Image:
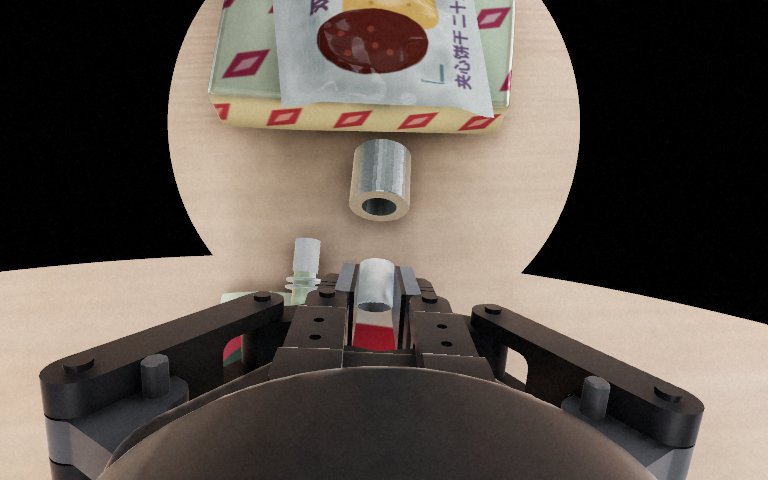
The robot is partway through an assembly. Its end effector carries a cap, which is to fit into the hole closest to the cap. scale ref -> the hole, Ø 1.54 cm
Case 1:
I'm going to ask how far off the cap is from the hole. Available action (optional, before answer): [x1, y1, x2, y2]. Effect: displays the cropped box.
[260, 150, 430, 320]
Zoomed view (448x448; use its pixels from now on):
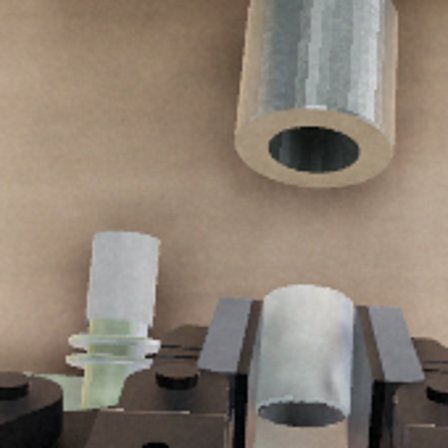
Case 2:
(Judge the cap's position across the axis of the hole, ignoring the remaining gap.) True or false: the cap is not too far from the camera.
False
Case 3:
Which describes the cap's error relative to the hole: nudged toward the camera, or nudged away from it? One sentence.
It's nudged away from the camera.
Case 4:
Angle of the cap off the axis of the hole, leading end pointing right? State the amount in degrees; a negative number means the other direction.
-1
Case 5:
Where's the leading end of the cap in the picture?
[308, 301]
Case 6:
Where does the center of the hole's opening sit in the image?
[313, 150]
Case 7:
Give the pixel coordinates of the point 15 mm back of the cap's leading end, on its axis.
[303, 392]
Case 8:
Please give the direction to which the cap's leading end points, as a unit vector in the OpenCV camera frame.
[0.05, -0.89, 0.45]
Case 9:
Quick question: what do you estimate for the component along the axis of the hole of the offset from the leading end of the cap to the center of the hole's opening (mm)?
26.6 mm
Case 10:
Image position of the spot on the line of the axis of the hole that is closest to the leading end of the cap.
[303, 296]
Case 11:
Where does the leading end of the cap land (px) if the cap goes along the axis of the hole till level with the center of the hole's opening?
[318, 156]
